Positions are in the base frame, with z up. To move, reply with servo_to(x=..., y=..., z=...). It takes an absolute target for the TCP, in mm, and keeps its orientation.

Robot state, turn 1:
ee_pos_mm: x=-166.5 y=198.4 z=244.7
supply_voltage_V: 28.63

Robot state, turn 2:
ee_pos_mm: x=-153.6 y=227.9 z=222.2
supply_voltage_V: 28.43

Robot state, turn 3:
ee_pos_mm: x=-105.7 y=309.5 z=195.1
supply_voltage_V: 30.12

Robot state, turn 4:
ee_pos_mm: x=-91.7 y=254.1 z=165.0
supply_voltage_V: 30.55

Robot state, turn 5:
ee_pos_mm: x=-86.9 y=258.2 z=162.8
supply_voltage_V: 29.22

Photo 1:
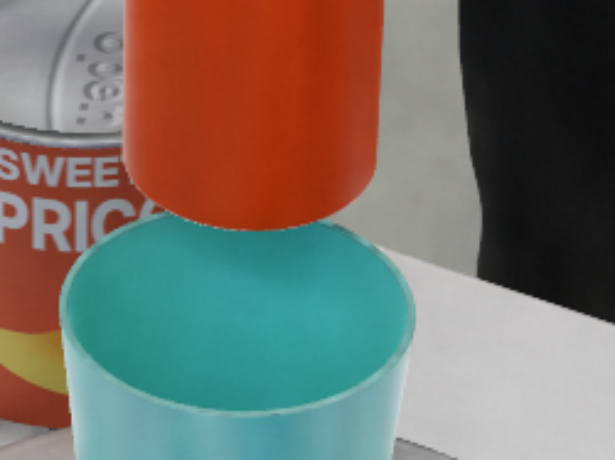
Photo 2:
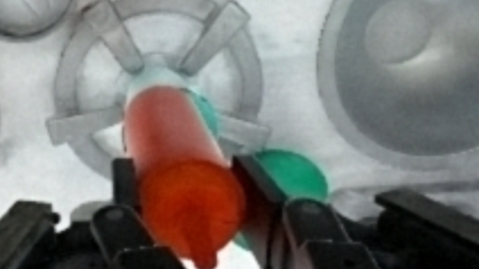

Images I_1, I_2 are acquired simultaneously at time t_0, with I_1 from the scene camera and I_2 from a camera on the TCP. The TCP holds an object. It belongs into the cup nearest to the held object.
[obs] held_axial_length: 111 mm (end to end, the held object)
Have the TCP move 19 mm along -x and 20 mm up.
servo_to(x=-105.9, y=258.2, z=182.8)
